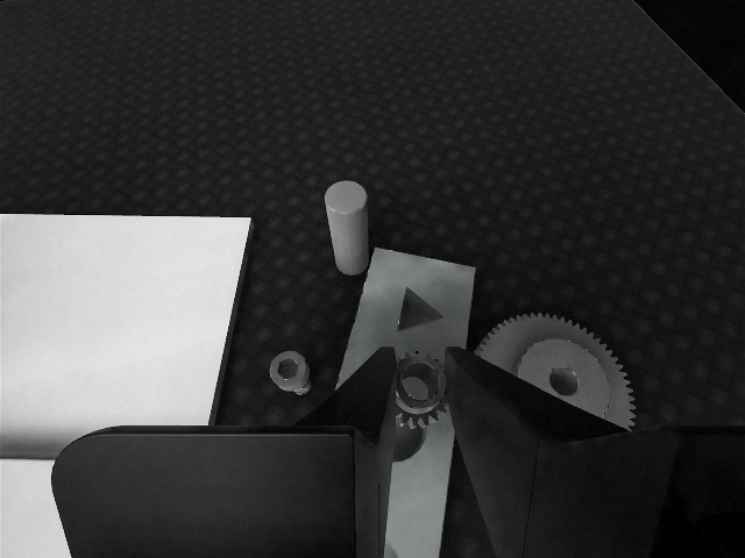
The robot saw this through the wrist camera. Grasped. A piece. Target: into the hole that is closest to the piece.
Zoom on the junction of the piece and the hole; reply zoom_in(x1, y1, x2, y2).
zoom_in(270, 280, 500, 510)
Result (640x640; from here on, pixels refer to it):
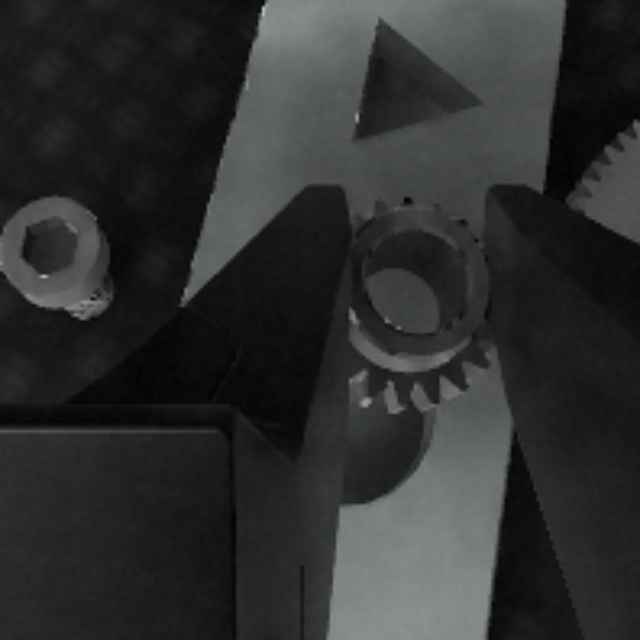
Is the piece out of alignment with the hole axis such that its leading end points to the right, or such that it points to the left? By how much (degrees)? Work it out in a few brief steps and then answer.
Leading end at (395, 312)
20 mm back along its center line: (416, 280)
If it were straight, that would be at (414, 276)
The difference has a component of 2.4 px to the right
At about 9.8 px/mm, that's 2.4 / 9.8 = 0.2 mm
Its tail end leans asin(0.2 / 20) = 1° that way, so its leading end points to the left
Answer: left, 1°
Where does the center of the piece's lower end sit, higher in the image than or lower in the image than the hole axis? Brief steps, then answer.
Leading end at (395, 312), hole at (342, 401)
Gap along the axis ≈ 13.4 mm
Pushed straight in, it lands at (386, 331)
Its miss has a component of 70.0 px toward the top of the picture
Scale that way ≈ 8.16 px/mm
Offset = 70.0 / 8.16 = 8.6 mm
Answer: higher
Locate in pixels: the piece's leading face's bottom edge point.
(400, 414)
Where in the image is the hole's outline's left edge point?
(248, 401)
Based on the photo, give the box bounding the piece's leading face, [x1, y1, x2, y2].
[301, 219, 490, 413]
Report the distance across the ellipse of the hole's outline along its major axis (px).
201 px
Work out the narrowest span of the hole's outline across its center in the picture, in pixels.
186 px
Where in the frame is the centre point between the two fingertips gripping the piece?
(399, 234)
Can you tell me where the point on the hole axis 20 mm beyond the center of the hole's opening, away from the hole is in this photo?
(351, 381)
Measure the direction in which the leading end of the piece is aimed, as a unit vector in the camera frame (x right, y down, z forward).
[-0.01, 0.44, 0.90]
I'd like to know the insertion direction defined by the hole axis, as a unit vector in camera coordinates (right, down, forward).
[0.00, 0.46, 0.89]
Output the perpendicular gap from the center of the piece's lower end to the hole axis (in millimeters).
10.4 mm
